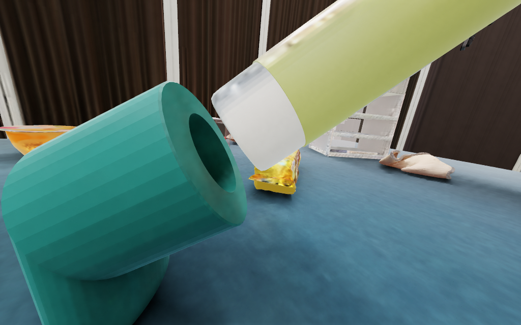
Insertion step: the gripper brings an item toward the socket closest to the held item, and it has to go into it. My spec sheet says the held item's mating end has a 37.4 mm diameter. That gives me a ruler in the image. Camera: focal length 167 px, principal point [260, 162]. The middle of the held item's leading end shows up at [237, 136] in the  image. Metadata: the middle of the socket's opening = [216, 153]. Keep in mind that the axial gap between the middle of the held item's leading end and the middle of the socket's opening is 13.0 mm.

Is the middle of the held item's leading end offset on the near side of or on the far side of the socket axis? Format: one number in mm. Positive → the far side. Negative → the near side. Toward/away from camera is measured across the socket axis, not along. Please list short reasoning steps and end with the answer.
Leading end at [237, 136], socket at [216, 153]
Gap along the axis ≈ 13.0 mm
Pushed straight in, it lands at [208, 149]
Its miss has a component of 5.0 px to the near side
Scale that way ≈ 0.7 px/mm
Offset = 5.0 / 0.7 = 7.1 mm
Answer: -7.1
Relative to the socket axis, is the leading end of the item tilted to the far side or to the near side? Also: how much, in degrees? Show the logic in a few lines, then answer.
If it were straight, the item would be seen about 82° from end-on
It's seen about 85° from end-on
Its rear end leans 85 - 82 = 3° to the far side, so its leading end points to the near side
Answer: 3° to the near side
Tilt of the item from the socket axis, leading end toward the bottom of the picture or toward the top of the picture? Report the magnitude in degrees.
9° down
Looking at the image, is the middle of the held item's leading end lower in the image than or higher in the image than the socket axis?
Higher
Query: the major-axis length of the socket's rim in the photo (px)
88
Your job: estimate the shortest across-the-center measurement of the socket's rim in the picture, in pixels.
26
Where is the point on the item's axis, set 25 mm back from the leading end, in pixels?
[289, 101]
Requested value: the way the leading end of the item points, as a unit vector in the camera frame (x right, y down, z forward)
[-0.83, 0.55, 0.05]
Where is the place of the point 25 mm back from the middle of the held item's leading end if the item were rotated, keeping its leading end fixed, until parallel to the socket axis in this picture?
[294, 109]
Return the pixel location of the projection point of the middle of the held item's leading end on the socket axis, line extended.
[242, 141]
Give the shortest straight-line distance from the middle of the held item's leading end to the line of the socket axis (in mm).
7.7
